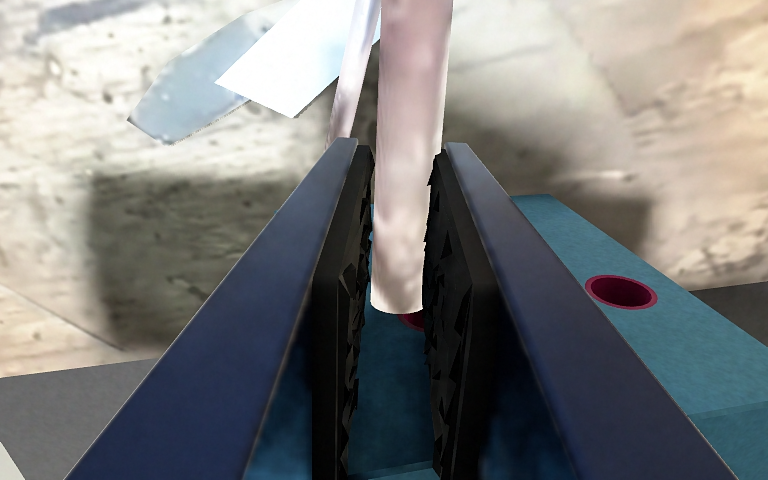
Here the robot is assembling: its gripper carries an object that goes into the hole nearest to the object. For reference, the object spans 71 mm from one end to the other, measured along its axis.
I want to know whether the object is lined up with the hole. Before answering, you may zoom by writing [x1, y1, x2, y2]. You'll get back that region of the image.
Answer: [210, 50, 490, 330]
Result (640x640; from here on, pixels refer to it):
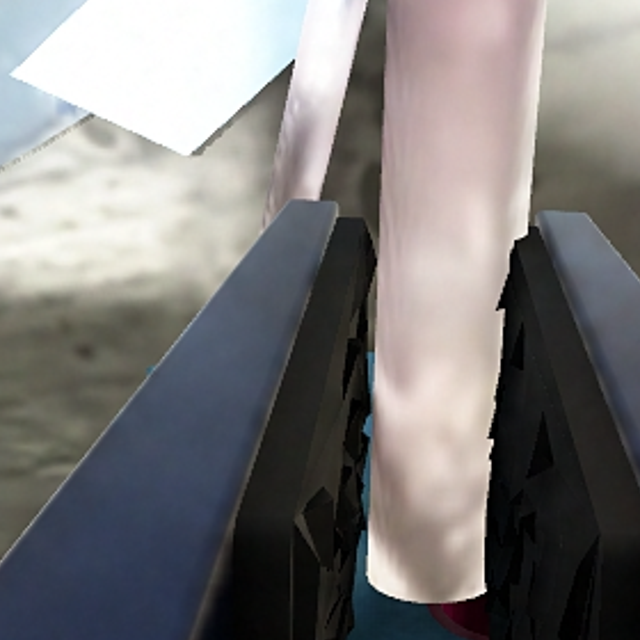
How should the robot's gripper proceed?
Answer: Tilt the object's rear end 4.3° closer to the camera, pivoting on its leading end. Move the object 0.64 cm right and 0.09 cm farther from the camera. Then push it straight in.
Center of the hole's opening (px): (513, 599)
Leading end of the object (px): (433, 573)
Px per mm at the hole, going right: 12.7
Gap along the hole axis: 0.24 cm
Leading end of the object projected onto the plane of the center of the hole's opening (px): (431, 599)
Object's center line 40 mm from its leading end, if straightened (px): (462, 36)
